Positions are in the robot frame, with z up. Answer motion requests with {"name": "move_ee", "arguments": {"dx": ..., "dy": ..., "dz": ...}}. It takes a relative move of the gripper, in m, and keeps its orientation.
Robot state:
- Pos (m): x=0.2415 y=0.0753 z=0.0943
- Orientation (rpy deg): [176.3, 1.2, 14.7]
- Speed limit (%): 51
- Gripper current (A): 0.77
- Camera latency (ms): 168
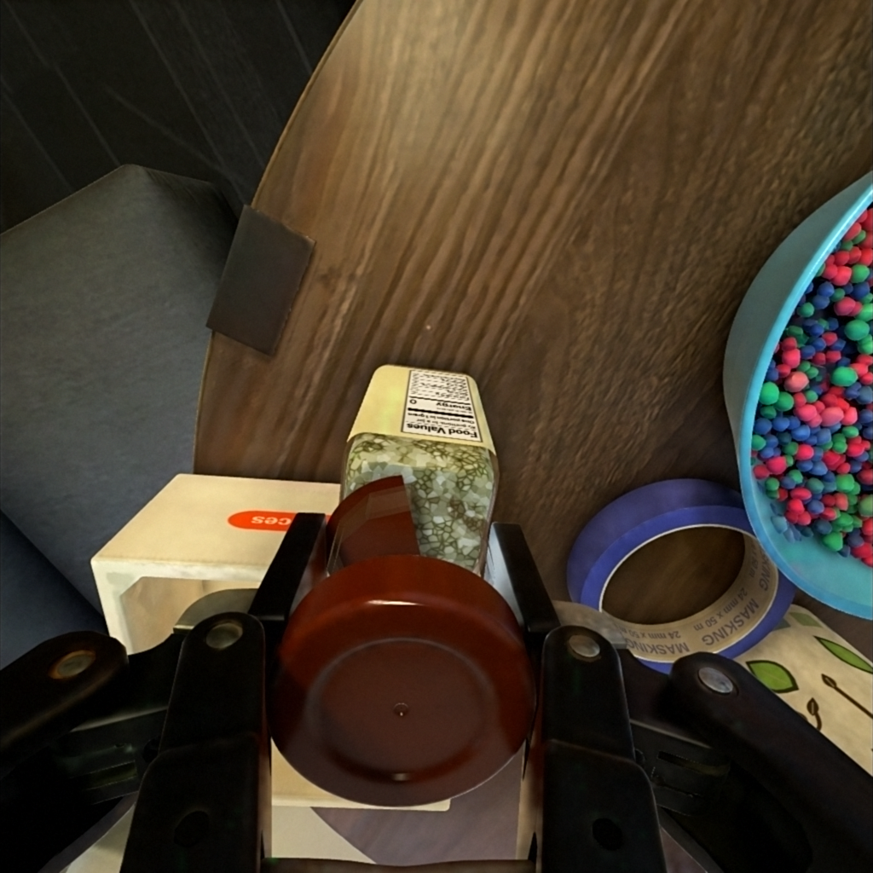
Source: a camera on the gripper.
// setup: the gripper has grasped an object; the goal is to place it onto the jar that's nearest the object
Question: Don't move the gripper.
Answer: {"name": "move_ee", "arguments": {"dx": 0.0000, "dy": 0.0000, "dz": 0.0000}}
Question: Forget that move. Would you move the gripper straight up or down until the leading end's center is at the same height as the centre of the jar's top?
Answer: {"name": "move_ee", "arguments": {"dx": 0.0000, "dy": 0.0000, "dz": -0.0224}}
